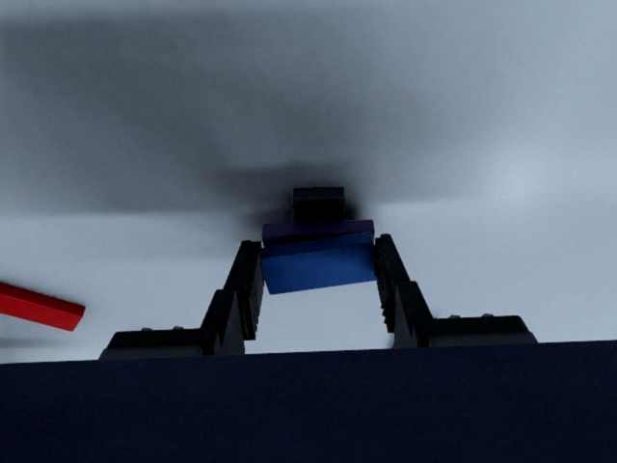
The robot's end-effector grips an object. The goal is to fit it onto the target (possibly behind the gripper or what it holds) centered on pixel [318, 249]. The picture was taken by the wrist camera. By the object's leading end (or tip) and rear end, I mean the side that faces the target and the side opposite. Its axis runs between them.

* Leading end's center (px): (318, 258)
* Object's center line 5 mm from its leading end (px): (319, 267)
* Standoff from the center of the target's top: 4.2 mm
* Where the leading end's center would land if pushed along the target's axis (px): (318, 249)

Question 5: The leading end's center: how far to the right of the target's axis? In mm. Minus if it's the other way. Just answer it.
0.0

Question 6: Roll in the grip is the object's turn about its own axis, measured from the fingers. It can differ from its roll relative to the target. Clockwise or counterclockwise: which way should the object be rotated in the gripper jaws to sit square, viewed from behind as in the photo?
Clockwise

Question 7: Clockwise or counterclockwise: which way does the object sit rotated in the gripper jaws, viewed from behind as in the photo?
Counterclockwise

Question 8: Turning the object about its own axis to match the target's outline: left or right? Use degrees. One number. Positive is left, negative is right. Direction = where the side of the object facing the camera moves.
-7.7

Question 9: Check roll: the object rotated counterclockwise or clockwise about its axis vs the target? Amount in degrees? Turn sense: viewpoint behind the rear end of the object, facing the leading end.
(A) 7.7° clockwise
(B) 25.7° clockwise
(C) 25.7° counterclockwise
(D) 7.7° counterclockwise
D

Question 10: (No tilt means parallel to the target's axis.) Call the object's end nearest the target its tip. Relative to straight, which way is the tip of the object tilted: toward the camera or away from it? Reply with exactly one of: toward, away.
away
